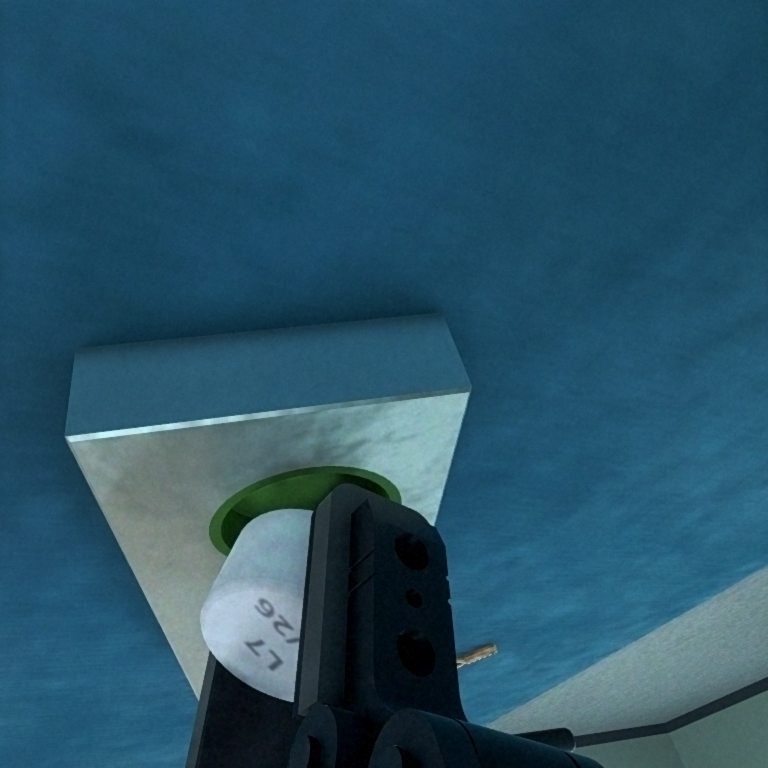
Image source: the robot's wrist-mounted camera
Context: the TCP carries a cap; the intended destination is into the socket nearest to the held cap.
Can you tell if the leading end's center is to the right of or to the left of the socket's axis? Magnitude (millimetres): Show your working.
Leading end at (314, 571), socket at (308, 521)
Gap along the axis ≈ 11.1 mm
Pushed straight in, it lands at (306, 521)
Its miss has a component of 1.8 px to the left
Scale that way ≈ 4.96 px/mm
Offset = 1.8 / 4.96 = 0.4 mm
Answer: 0.4 mm left

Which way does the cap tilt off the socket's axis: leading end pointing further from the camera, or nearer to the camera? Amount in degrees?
19° further

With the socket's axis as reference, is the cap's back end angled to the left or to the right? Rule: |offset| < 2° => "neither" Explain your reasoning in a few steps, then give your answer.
Leading end at (314, 571)
10 mm back along its center line: (296, 613)
If it were straight, that would be at (322, 622)
The difference has a component of 23.9 px to the left
At about 5.61 px/mm, that's 23.9 / 5.61 = 4.3 mm
Its back end leans asin(4.3 / 10) = 25° that way, so its leading end points to the right
Answer: left

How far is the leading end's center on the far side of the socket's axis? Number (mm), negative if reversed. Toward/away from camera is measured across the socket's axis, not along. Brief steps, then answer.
Leading end at (314, 571), socket at (308, 521)
Gap along the axis ≈ 11.1 mm
Pushed straight in, it lands at (306, 521)
Its miss has a component of 1.0 px nearer to the camera
Scale that way ≈ 2.42 px/mm
Offset = 1.0 / 2.42 = 0.4 mm
Answer: -0.4
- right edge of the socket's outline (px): (391, 505)
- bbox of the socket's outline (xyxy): [220, 473, 390, 562]
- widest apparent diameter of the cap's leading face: 167 px
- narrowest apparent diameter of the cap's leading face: 109 px
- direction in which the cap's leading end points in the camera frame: [0.23, -0.51, 0.83]
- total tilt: 31°
